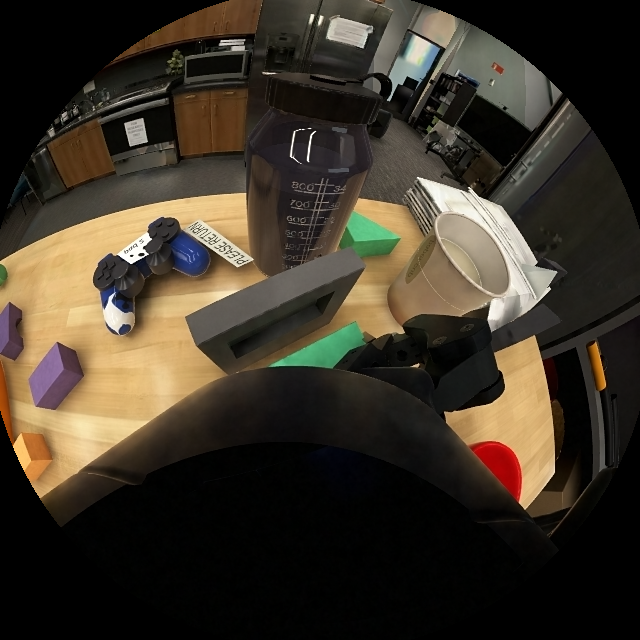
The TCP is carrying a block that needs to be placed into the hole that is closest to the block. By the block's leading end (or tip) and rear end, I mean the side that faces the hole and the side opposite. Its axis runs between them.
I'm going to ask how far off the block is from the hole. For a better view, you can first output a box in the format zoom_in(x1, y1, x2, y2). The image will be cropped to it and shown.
zoom_in(170, 230, 400, 460)
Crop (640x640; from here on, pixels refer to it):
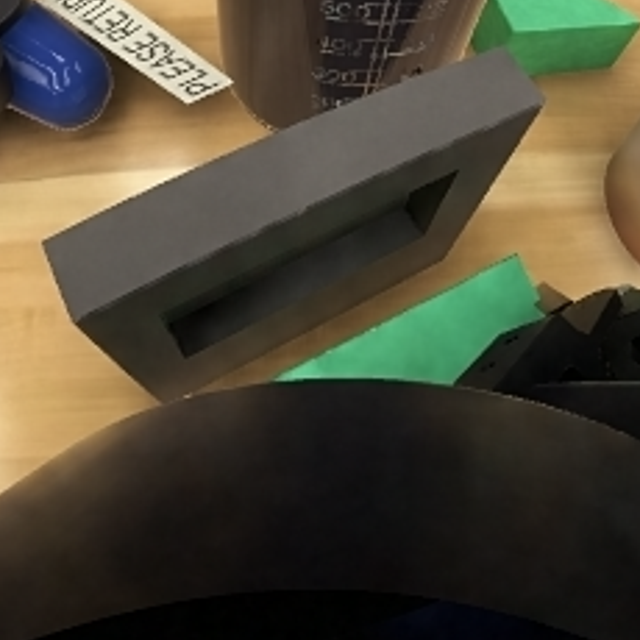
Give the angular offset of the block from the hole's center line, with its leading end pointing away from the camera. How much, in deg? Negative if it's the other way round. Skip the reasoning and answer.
-4
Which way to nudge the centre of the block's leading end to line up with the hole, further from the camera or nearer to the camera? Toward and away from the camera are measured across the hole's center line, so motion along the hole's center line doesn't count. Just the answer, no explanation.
Nearer
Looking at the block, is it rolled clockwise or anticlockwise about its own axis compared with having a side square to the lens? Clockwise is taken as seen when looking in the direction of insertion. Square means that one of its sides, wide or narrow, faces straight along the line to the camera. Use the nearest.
Anticlockwise
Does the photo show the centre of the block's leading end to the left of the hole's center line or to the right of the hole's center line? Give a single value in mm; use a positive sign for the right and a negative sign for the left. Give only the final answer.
+8.7
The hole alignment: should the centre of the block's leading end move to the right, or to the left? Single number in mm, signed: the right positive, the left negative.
-8.7
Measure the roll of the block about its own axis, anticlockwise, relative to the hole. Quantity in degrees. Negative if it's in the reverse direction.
+25
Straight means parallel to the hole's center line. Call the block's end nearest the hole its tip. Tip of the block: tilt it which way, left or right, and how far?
5° to the left
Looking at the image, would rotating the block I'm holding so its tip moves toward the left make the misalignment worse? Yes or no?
No
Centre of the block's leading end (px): (387, 326)
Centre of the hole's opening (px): (313, 269)
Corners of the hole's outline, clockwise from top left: (158, 315), (459, 168), (423, 236), (185, 359)
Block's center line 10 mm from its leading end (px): (405, 361)
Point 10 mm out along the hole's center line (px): (332, 302)
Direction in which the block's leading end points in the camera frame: [-0.45, -0.88, 0.17]
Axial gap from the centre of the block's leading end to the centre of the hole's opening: 21.1 mm
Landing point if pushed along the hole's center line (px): (346, 259)
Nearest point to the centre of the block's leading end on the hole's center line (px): (355, 340)
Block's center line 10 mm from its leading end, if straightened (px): (408, 359)
